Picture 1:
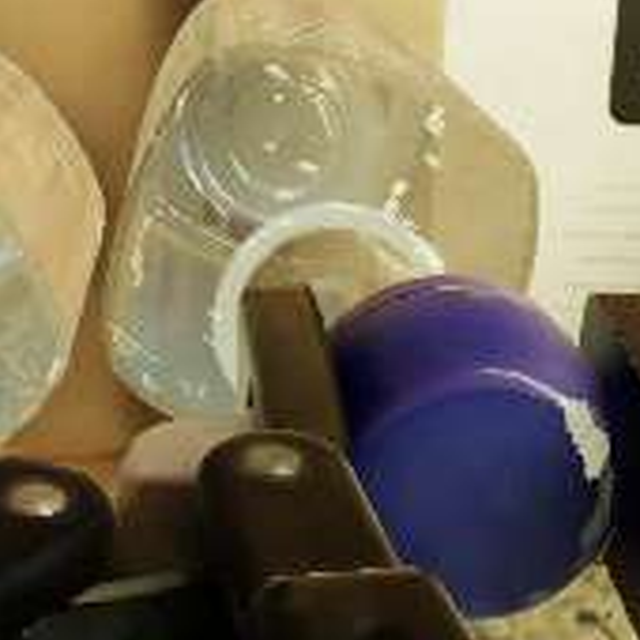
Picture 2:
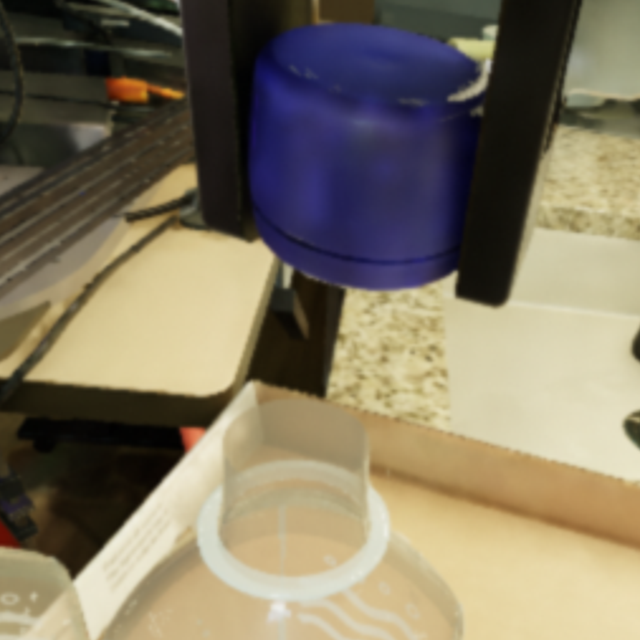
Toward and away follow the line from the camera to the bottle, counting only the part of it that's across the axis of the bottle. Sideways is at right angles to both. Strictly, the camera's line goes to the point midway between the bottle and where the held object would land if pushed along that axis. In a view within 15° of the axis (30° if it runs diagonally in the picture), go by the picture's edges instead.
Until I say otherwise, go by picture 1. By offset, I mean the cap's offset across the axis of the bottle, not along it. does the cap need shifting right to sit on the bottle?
no
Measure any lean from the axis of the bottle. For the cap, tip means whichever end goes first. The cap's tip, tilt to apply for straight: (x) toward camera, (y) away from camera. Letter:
y
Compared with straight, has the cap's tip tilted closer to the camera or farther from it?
Closer to the camera.
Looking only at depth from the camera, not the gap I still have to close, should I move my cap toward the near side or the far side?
Toward the far side.
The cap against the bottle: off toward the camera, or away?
toward the camera
